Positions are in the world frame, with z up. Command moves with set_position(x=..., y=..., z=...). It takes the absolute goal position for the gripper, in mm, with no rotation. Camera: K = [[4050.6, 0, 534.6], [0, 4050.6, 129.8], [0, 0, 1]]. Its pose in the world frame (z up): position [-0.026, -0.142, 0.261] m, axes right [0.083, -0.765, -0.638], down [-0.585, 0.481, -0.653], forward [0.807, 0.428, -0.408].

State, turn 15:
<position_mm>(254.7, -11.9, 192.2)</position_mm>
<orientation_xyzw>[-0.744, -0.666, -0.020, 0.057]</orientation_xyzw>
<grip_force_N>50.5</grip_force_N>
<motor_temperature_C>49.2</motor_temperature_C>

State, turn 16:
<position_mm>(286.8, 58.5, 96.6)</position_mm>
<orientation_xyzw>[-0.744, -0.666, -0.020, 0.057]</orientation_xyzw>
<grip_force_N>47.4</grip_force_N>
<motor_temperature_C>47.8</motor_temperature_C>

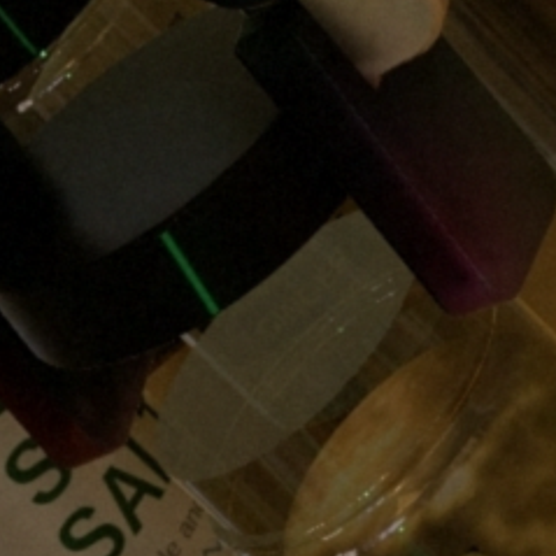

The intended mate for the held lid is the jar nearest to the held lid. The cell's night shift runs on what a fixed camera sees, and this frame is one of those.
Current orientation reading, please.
[-0.744, -0.666, -0.020, 0.057]

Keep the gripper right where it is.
set_position(x=286.8, y=58.5, z=96.6)
